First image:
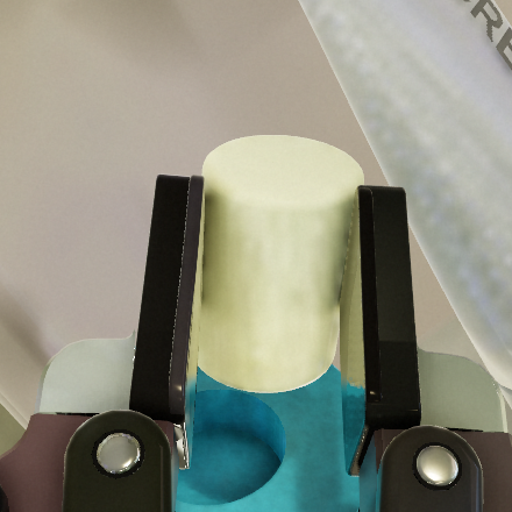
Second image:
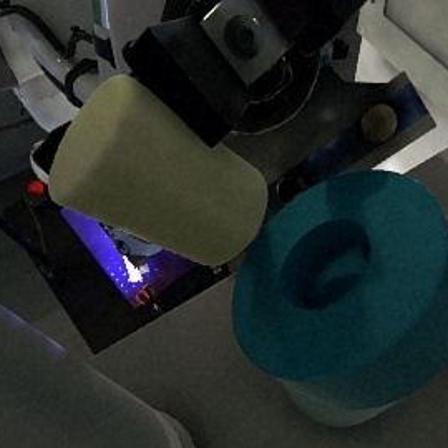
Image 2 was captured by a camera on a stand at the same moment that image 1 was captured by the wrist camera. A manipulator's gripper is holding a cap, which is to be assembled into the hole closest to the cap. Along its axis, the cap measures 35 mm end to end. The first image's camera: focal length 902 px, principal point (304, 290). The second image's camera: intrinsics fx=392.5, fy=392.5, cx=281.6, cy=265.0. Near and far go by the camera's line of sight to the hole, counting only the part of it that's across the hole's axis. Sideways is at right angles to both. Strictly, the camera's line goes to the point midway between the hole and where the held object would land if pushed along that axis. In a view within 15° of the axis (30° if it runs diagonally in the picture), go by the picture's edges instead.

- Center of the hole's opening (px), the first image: (214, 444)
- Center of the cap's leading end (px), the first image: (262, 350)
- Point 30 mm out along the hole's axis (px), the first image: (207, 333)
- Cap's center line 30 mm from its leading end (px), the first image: (276, 192)
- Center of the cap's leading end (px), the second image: (229, 217)
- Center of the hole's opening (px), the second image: (322, 261)
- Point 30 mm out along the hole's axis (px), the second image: (252, 190)
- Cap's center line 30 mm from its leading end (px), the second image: (112, 144)
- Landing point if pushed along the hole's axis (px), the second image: (292, 274)
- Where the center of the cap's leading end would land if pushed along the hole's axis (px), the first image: (262, 447)

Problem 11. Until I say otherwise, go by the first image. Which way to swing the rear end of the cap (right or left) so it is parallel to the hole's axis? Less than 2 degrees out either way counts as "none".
Left

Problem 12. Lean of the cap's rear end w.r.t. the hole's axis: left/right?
Right

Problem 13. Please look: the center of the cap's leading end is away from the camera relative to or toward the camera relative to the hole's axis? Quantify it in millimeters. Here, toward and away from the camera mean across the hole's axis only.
Toward, 1.4 mm

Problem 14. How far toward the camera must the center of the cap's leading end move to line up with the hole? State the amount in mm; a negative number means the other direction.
-1.4

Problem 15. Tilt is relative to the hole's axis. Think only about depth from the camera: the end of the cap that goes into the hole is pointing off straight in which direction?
Toward the camera

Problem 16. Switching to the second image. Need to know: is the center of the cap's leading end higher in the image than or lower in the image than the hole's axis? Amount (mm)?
Lower, 8.0 mm

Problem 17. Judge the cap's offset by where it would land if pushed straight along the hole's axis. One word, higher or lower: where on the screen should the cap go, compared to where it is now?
higher
